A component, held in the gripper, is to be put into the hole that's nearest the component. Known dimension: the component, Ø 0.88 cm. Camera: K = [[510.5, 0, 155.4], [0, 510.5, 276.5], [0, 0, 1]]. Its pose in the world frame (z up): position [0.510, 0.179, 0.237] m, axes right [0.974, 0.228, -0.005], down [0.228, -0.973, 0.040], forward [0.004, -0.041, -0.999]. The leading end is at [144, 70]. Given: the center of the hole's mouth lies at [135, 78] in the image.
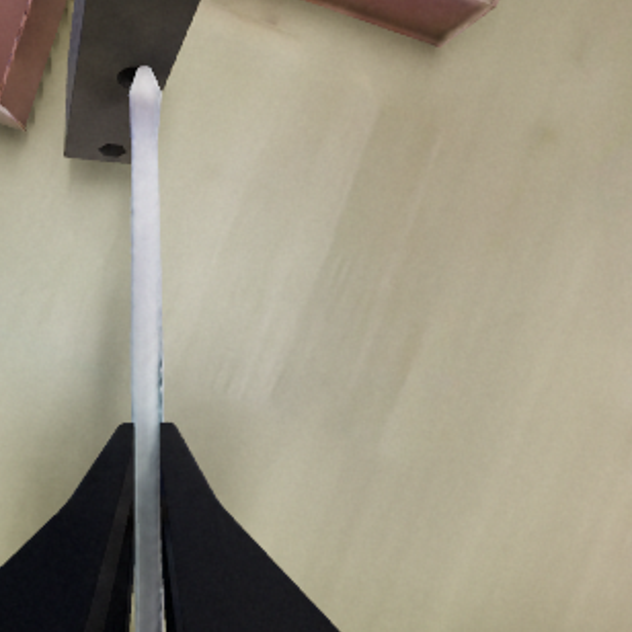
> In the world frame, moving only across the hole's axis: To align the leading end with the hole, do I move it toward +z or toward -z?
-z

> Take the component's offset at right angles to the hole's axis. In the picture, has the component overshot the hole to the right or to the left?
It has overshot to the right.

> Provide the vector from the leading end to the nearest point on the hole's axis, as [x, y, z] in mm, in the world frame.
[-2.2, -2.5, -6.4]

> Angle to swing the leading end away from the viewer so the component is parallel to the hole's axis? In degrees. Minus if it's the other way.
-4.3

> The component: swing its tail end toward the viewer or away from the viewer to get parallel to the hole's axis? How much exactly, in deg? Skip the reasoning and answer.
Away, 4.3°

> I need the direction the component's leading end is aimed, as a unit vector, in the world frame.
[-0.23, 0.90, -0.36]

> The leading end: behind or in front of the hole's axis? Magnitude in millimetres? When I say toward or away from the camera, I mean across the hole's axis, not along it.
In front, 6.8 mm

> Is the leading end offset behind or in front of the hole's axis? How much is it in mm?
In front, 6.8 mm

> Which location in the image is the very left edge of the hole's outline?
[116, 78]

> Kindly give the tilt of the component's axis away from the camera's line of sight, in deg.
49.2°

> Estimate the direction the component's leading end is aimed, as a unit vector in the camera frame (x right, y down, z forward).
[-0.01, -0.95, 0.32]

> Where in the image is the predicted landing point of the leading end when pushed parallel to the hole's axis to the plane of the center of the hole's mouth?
[144, 63]

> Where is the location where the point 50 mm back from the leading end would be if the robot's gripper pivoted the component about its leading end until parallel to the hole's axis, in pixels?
[145, 245]

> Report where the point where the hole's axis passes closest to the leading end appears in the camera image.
[135, 86]

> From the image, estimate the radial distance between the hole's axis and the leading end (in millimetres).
7.3 mm
